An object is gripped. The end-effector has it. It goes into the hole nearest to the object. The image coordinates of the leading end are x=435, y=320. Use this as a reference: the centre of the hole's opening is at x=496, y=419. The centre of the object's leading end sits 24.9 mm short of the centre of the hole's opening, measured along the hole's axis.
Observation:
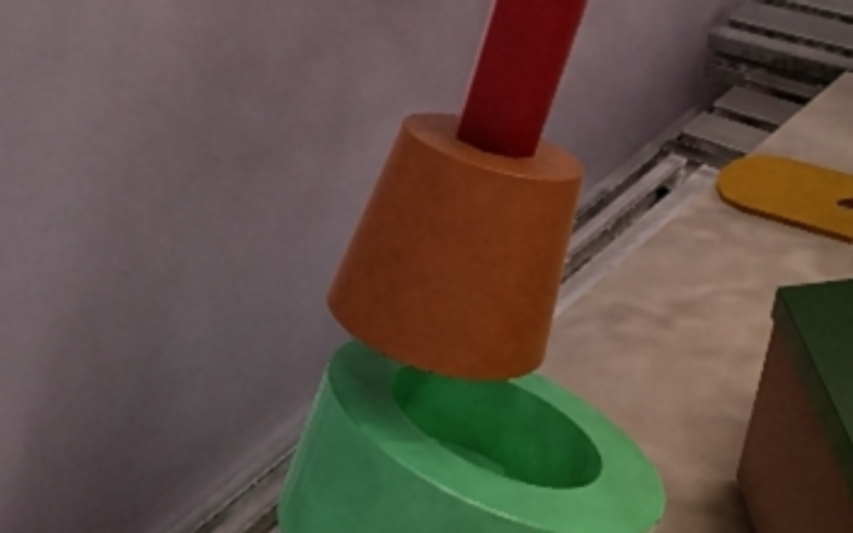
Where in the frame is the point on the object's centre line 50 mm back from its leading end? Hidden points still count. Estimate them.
x=490, y=151

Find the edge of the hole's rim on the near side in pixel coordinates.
x=480, y=467

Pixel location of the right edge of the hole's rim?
x=602, y=467

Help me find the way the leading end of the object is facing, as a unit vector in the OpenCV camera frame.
[-0.21, 0.84, 0.51]

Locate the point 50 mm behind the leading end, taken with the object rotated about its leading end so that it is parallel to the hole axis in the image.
x=506, y=153

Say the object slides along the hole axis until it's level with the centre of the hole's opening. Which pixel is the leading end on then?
x=404, y=394

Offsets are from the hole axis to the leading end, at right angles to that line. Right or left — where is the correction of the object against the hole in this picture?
Right

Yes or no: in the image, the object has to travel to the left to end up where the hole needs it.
No

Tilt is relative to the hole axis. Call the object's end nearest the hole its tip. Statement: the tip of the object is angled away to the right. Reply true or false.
true

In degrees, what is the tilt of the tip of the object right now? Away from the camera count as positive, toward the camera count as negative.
+5°

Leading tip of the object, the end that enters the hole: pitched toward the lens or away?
Away

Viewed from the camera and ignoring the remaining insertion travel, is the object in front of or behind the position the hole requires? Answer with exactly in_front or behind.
in_front
